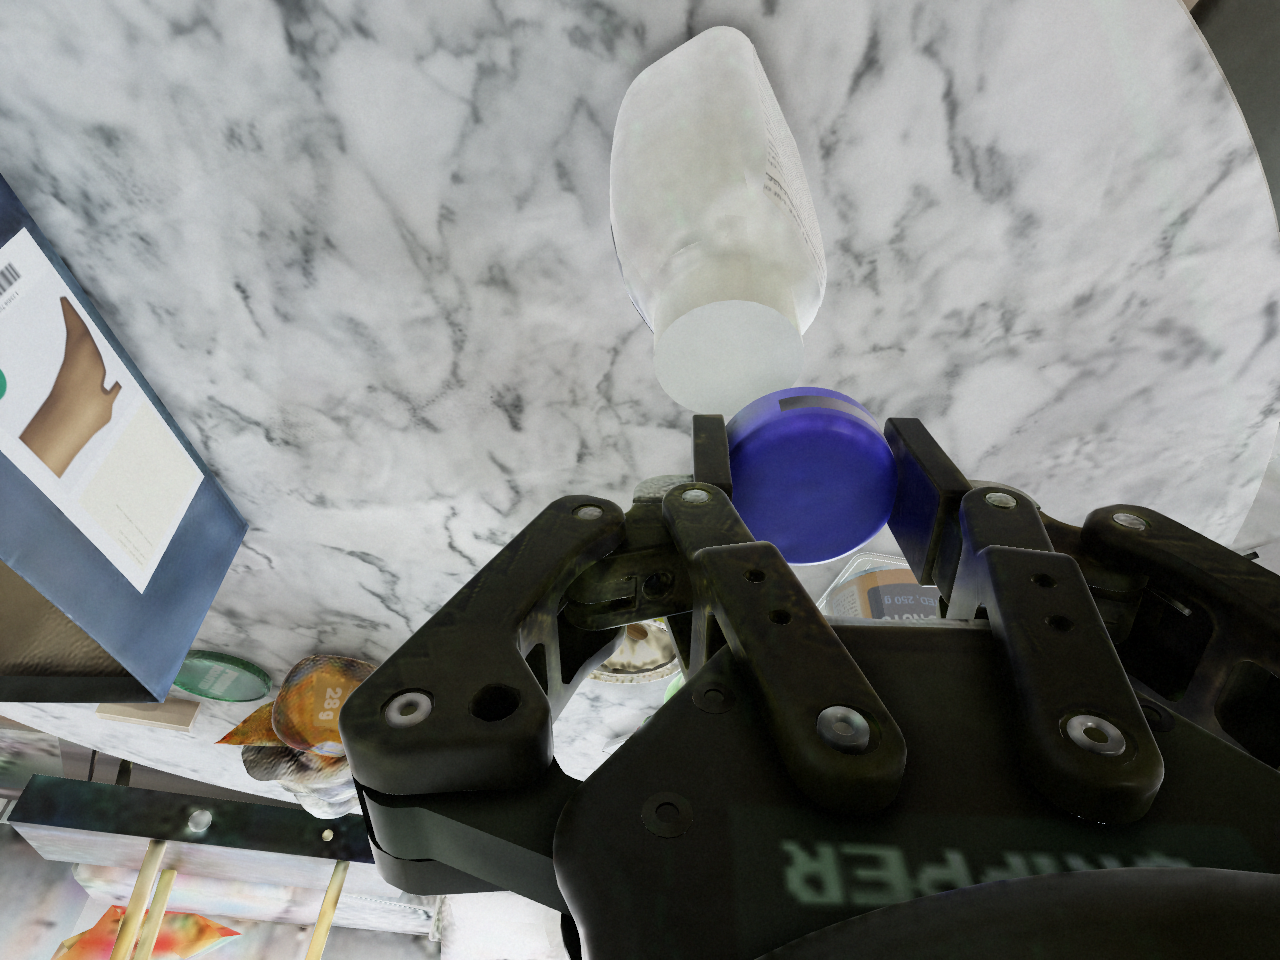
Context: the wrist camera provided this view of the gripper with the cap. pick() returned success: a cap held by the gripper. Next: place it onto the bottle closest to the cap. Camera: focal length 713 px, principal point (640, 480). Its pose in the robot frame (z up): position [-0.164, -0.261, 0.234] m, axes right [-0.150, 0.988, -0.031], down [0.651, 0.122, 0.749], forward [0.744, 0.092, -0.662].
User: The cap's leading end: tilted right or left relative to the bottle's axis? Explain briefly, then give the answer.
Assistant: Leading end at (796, 460)
10 mm back along its center line: (802, 482)
If it were straight, that would be at (802, 492)
The difference has a component of 1.8 px right
At about 4.5 px/mm, that's 1.8 / 4.5 = 0.4 mm
Its rear end leans asin(0.4 / 10) = 2° that way, so its leading end points left
So: Left
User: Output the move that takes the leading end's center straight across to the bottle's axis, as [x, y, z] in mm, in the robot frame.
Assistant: [-10.4, -18.3, 0.0]
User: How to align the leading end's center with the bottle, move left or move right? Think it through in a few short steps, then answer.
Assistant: Leading end at (796, 460), bottle at (728, 362)
Gap along the axis ≈ 19.9 mm
Pushed straight on, it lands at (788, 403)
Its miss has a component of 54.2 px right
Scale that way ≈ 4.06 px/mm
Offset = 54.2 / 4.06 = 13.3 mm
So: Left
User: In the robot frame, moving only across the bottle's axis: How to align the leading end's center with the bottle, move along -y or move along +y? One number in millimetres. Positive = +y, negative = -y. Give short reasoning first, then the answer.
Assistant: Move right ≈ -13.3 mm, along [-0.36, 0.93, 0.00]
Move farther from the camera ≈ -16.2 mm, along [0.93, 0.36, 0.00]
y: -13.3 × 0.93 + -16.2 × 0.36 = -18.2 mm
So: -18.2
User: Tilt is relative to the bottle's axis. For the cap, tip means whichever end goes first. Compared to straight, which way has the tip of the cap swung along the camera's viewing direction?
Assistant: Away from the camera
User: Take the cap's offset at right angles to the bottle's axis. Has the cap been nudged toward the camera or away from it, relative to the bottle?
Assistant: Away from it
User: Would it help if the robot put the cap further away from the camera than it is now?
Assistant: No
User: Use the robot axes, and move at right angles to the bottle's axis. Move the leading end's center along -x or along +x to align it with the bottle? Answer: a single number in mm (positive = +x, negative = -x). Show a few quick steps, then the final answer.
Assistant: Move right ≈ -13.3 mm, along [-0.36, 0.93, 0.00]
Move farther from the camera ≈ -16.2 mm, along [0.93, 0.36, 0.00]
x: -13.3 × -0.36 + -16.2 × 0.93 = -10.3 mm
So: -10.3
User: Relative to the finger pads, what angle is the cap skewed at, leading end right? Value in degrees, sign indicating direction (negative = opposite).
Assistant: 1
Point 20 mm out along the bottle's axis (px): (733, 419)
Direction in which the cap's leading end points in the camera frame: [0.05, -0.53, 0.85]
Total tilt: 17°
